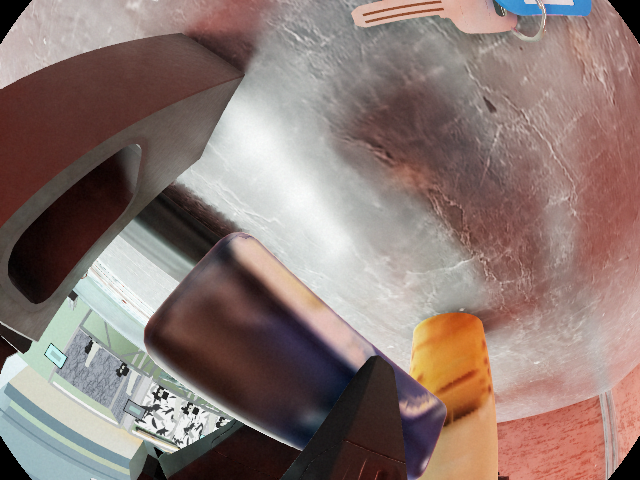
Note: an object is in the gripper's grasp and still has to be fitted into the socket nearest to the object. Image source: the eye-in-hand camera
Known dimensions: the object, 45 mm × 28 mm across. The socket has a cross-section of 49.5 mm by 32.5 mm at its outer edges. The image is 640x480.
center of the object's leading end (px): (183, 280)
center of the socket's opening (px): (81, 223)
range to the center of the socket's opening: 7.7 cm
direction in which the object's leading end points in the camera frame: [-0.68, -0.69, -0.24]
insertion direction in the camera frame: [-0.76, -0.58, -0.30]
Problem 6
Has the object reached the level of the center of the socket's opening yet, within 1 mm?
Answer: no
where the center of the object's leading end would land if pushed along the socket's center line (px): (101, 214)
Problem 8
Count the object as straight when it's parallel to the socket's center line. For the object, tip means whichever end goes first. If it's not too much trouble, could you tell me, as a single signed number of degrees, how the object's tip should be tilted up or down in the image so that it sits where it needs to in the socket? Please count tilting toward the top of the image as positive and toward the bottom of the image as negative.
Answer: -9°
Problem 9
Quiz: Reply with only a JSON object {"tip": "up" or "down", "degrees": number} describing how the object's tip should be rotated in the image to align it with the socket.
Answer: {"tip": "down", "degrees": 9}
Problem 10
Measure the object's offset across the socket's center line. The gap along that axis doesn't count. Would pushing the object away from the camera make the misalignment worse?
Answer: Yes
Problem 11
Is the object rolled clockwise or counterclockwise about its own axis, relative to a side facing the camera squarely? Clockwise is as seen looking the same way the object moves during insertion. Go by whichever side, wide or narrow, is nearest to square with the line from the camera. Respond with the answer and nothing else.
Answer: clockwise
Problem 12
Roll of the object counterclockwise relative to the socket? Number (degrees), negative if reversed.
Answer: 13
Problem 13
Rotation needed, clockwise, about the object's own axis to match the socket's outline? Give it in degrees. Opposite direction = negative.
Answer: 13
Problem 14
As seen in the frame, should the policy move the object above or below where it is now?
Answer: Below
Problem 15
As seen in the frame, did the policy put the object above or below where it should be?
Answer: Above
